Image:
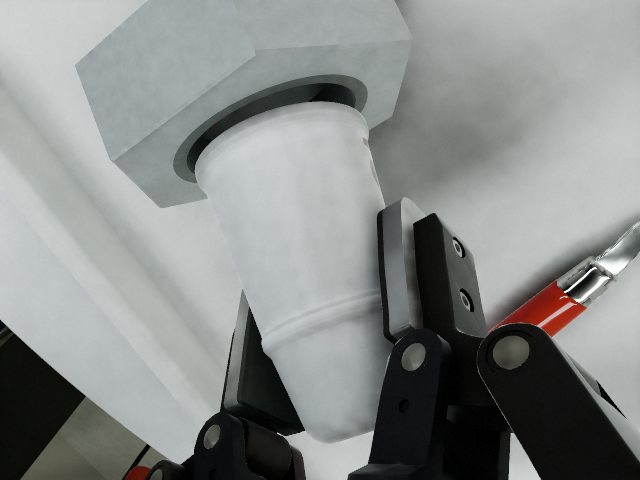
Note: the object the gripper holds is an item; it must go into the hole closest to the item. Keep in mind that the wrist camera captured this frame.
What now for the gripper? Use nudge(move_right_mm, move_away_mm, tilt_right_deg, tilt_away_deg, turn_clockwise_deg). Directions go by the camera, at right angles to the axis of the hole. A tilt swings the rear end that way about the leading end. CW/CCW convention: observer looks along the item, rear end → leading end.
nudge(-0.4, -1.0, 5, 6, 0)

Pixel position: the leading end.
(281, 152)

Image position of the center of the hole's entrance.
(273, 135)

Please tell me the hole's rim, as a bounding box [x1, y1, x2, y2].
[186, 83, 355, 178]

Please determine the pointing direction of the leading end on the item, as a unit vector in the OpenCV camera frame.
[-0.30, -0.91, 0.29]

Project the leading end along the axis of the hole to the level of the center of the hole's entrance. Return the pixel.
(275, 135)

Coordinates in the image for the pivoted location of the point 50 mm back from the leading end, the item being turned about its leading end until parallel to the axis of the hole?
(359, 332)

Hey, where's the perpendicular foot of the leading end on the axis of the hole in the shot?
(280, 151)
